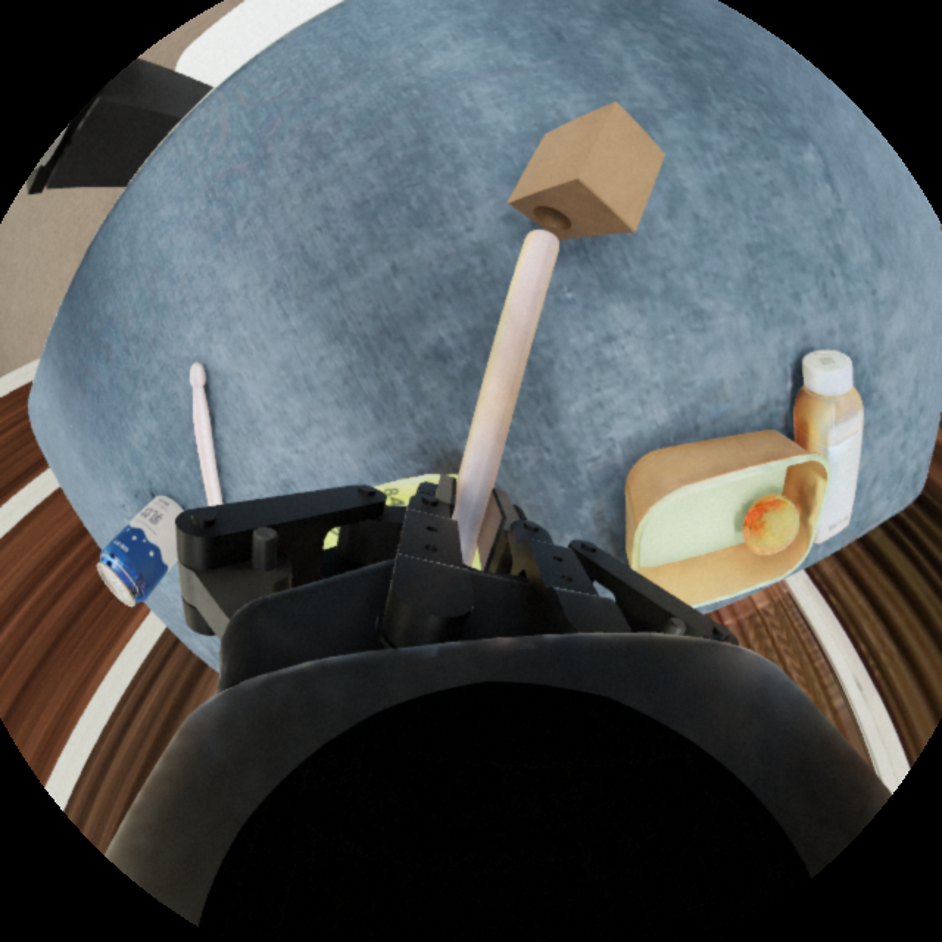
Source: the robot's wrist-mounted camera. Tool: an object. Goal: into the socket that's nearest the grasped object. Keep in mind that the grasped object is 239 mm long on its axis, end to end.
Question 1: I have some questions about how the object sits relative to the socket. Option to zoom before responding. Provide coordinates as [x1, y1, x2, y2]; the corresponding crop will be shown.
[440, 180, 620, 360]
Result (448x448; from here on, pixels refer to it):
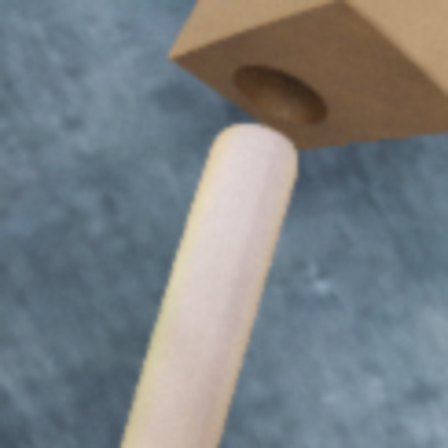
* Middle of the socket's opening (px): (280, 95)
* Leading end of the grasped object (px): (260, 138)
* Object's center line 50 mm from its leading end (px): (189, 392)
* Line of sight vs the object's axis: 59 degrees
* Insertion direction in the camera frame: [0.40, -0.88, -0.23]
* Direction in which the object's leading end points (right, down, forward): [0.27, -0.95, -0.14]
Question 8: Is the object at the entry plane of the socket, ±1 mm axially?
No
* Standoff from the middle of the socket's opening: 8.2 mm
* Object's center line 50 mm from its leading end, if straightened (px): (145, 382)
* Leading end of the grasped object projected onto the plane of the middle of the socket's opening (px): (277, 102)
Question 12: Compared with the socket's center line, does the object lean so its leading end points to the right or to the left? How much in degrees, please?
Left, 8 degrees
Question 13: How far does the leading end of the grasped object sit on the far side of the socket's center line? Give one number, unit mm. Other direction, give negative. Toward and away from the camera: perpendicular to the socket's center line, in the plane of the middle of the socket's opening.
+3.4
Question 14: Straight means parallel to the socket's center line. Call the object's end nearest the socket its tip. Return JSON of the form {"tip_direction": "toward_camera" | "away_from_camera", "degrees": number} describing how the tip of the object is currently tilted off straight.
{"tip_direction": "away_from_camera", "degrees": 6}
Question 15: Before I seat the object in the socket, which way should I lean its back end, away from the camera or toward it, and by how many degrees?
Away from the camera, by 6 degrees.
